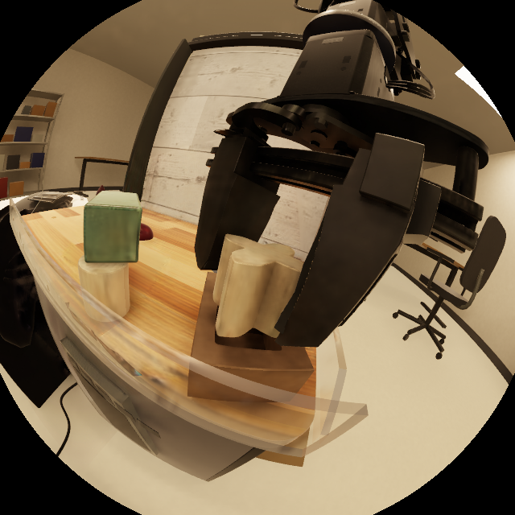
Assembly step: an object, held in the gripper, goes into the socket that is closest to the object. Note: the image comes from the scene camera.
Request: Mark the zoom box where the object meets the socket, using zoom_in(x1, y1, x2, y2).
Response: zoom_in(110, 200, 340, 430)
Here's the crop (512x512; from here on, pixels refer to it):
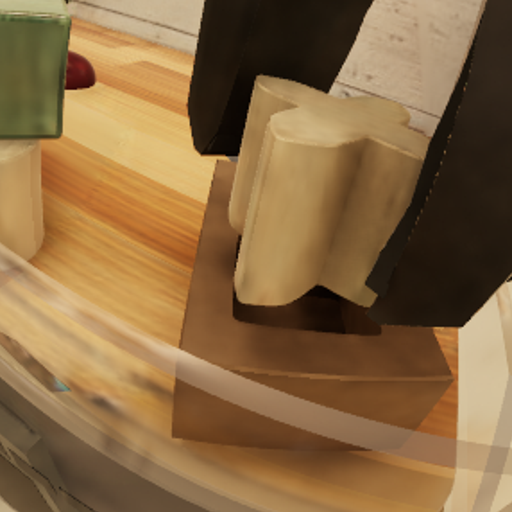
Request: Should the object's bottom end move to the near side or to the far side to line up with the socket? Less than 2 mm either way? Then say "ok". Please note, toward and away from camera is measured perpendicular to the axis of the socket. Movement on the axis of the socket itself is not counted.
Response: Far side
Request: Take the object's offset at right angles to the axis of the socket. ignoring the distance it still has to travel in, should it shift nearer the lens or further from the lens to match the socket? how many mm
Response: further from the lens, 6.4 mm
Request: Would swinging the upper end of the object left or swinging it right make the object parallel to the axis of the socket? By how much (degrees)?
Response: 0°
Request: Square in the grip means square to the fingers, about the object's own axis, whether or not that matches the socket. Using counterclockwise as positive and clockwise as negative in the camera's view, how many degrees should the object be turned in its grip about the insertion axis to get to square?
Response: +31°
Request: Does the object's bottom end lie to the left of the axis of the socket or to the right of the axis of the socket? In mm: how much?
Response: 0.7 mm left
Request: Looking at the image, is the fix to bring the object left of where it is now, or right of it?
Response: The fix is to bring it right.
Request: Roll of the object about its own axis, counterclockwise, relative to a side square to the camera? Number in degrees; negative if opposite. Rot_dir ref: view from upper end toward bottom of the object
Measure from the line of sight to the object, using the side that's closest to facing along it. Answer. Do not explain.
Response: 22
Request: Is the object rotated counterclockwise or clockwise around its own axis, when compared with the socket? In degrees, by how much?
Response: 7° counterclockwise
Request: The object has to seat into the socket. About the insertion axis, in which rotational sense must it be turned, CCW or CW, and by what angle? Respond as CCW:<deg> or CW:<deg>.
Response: CW:7
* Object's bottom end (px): (308, 255)
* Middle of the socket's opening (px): (304, 281)
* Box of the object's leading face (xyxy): [227, 206, 404, 308]
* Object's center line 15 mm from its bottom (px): (333, 174)
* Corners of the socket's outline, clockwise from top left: (237, 231), (357, 251), (384, 336), (231, 320)
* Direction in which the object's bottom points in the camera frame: [-0.26, 0.91, 0.33]
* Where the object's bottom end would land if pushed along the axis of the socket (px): (293, 302)
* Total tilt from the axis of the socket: 1°
